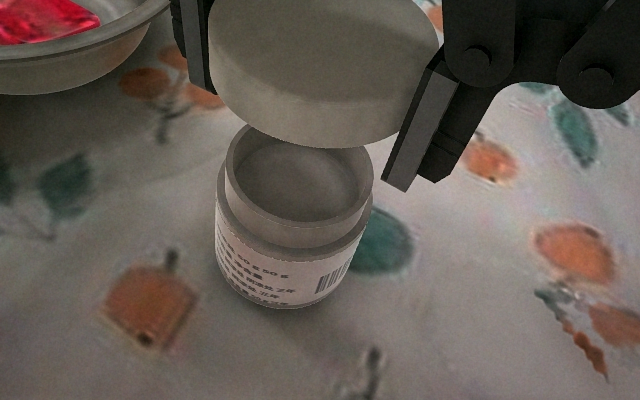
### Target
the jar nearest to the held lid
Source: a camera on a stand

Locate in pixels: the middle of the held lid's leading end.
(319, 69)
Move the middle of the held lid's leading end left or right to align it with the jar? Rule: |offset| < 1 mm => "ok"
ok
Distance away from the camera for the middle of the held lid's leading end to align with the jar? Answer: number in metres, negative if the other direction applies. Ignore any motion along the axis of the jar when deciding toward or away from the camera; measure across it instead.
-0.0005
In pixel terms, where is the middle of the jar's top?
(301, 164)
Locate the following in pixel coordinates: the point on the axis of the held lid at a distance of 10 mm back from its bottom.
(325, 33)
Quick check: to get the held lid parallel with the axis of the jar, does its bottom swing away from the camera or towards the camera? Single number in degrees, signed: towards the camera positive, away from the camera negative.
-2
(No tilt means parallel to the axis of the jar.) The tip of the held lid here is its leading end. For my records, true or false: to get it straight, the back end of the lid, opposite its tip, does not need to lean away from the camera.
True
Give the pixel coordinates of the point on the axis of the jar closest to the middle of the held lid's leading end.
(321, 71)
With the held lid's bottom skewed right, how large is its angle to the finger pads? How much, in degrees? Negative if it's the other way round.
0
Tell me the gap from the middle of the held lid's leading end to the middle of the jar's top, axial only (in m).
0.0355 m
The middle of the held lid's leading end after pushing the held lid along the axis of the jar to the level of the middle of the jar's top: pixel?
(299, 162)
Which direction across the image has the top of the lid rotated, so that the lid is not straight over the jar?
Left
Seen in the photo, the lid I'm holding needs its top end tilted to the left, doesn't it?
No
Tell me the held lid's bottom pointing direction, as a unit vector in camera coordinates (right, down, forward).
[-0.13, 0.61, 0.78]
